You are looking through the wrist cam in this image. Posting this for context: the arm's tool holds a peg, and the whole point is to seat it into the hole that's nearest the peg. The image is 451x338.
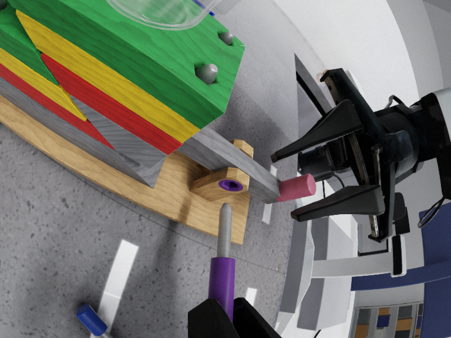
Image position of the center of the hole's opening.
[230, 185]
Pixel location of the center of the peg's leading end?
[226, 203]
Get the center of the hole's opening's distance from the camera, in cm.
13.6 cm
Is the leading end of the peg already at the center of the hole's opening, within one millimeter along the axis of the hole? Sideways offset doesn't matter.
No
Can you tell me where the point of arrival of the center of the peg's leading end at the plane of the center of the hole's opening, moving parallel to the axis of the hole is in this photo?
[229, 185]
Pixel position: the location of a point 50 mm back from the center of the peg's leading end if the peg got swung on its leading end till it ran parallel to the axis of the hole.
[209, 280]
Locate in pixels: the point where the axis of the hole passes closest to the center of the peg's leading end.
[226, 203]
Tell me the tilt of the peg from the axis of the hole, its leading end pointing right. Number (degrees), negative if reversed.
-8.1
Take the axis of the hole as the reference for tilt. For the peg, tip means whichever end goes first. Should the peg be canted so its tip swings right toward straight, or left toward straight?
Right
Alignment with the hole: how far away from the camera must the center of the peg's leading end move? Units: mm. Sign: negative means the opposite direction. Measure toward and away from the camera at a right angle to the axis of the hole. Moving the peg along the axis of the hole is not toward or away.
0
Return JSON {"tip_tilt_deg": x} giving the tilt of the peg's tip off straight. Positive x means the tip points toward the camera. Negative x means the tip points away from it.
{"tip_tilt_deg": -4.4}
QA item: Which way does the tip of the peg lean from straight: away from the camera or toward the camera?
The tip leans 4.4° away from the camera.
